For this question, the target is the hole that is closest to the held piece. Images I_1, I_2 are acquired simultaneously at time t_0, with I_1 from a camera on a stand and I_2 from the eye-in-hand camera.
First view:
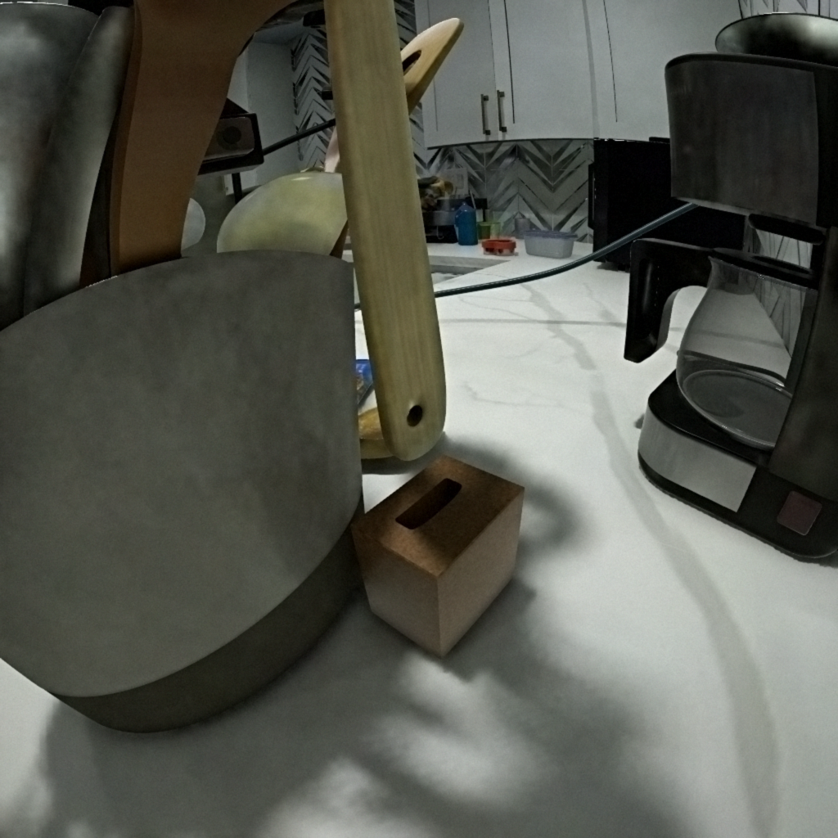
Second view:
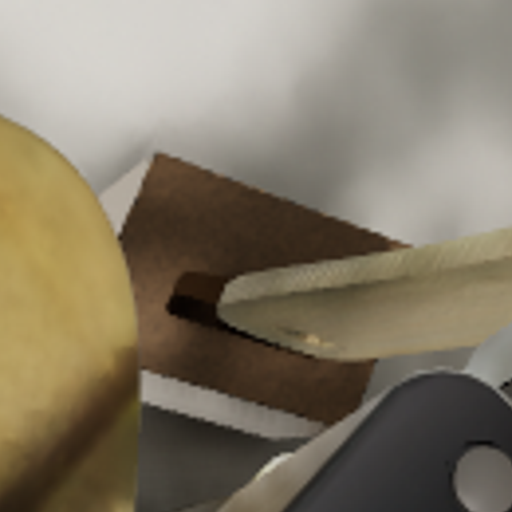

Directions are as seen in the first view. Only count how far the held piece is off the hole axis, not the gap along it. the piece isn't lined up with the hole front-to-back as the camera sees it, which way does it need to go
forward, toward the camera
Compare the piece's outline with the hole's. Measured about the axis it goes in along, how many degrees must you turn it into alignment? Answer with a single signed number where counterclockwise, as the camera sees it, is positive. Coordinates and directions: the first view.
+3 degrees
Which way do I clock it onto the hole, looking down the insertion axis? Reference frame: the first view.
Counterclockwise
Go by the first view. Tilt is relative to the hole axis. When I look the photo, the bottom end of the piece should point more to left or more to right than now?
left
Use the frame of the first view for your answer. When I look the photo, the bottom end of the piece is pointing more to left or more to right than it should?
right
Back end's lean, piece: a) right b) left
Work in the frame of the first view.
b
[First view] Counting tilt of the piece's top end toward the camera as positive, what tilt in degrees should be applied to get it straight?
-3°
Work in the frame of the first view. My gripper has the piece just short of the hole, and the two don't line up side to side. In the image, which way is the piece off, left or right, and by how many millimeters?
Left, 2.8 mm
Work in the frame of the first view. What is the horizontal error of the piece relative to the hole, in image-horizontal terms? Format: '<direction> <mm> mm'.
left 2.8 mm
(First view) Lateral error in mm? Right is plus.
-2.8 mm
